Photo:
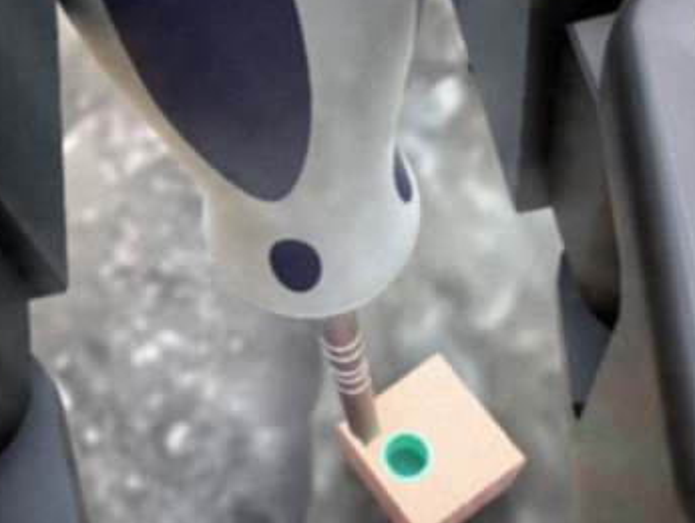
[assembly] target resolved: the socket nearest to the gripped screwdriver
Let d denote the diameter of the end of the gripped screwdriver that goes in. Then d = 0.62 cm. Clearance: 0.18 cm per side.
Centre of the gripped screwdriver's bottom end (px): [368, 441]
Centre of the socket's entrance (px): [406, 455]
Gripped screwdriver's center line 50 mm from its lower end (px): [349, 365]
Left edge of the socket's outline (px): [384, 455]
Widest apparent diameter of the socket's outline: 44 px
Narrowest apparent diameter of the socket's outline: 42 px
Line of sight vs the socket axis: 10°
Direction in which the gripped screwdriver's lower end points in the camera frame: [0.18, 0.41, 0.89]
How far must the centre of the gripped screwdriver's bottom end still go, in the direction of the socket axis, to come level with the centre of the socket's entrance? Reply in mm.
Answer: Hard to tell from nearly end-on: probably 6 to 33 mm. A look from the side would settle it.
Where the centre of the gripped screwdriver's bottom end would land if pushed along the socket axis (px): [370, 457]
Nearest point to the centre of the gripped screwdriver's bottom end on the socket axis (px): [407, 439]
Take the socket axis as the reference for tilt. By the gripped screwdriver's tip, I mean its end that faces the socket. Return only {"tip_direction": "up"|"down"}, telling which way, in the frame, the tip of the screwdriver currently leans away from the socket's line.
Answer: {"tip_direction": "down"}
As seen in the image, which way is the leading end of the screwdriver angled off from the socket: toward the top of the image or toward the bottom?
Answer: bottom
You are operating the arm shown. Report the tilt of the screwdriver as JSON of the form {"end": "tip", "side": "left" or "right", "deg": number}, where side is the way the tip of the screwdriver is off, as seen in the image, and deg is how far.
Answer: {"end": "tip", "side": "right", "deg": 2}
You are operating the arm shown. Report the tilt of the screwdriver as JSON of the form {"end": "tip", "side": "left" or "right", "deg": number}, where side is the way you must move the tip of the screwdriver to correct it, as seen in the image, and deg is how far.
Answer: {"end": "tip", "side": "left", "deg": 2}
